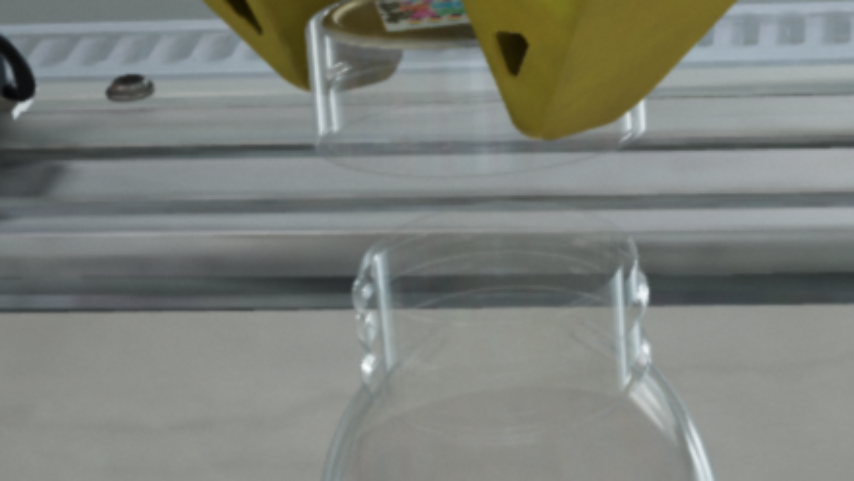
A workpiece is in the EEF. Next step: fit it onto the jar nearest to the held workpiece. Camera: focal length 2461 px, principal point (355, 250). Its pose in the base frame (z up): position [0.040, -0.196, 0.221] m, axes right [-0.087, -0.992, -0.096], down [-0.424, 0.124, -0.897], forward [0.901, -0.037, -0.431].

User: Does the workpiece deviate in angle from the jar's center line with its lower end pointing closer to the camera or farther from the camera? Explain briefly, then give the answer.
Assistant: Lower end at (480, 133)
10 mm back along its center line: (474, 49)
If it were straight, that would be at (474, 53)
The difference has a component of 4.8 px farther from the camera
At about 3.15 px/mm, that's 4.8 / 3.15 = 1.5 mm
Its rear end leans asin(1.5 / 10) = 9° that way, so its lower end points closer to the camera
So: Closer
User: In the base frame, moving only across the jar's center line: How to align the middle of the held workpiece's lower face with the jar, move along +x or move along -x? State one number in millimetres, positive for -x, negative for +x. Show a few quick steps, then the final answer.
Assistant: Move right ≈ 0.7 mm, along [-0.10, -0.99, 0.00]
Move farther from the camera ≈ -1.9 mm, along [0.99, -0.10, 0.00]
x: 0.7 × -0.1 + -1.9 × 0.99 = -2.0 mm
So: 2.0
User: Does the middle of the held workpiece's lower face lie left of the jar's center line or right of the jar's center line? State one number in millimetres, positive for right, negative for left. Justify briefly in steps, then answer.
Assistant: Lower end at (480, 133), jar at (496, 259)
Gap along the axis ≈ 15.5 mm
Pushed straight on, it lands at (490, 253)
Its miss has a component of 6.1 px left
Scale that way ≈ 8.4 px/mm
Offset = 6.1 / 8.4 = 0.7 mm
So: -0.7
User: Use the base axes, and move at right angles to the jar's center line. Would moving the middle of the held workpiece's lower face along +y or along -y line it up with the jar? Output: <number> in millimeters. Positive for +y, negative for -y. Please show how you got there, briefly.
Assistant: Move right ≈ 0.7 mm, along [-0.10, -0.99, 0.00]
Move farther from the camera ≈ -1.9 mm, along [0.99, -0.10, 0.00]
y: 0.7 × -0.99 + -1.9 × -0.1 = -0.5 mm
So: -0.5
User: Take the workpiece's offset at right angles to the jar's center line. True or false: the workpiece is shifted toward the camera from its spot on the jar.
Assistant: False
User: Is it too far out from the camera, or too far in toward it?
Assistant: Too far out from the camera, 1.9 mm.
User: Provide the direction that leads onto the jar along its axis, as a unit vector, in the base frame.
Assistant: [0.00, 0.00, -1.00]
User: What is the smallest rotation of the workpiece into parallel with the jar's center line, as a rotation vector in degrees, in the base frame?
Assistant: [-1, -9, 0]
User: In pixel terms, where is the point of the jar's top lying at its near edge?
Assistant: (502, 324)
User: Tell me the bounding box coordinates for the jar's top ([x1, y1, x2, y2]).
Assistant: [358, 200, 638, 325]
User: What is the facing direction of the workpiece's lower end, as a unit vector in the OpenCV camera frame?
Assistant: [0.09, 0.95, 0.29]
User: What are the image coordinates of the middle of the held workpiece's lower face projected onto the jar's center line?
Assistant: (487, 139)
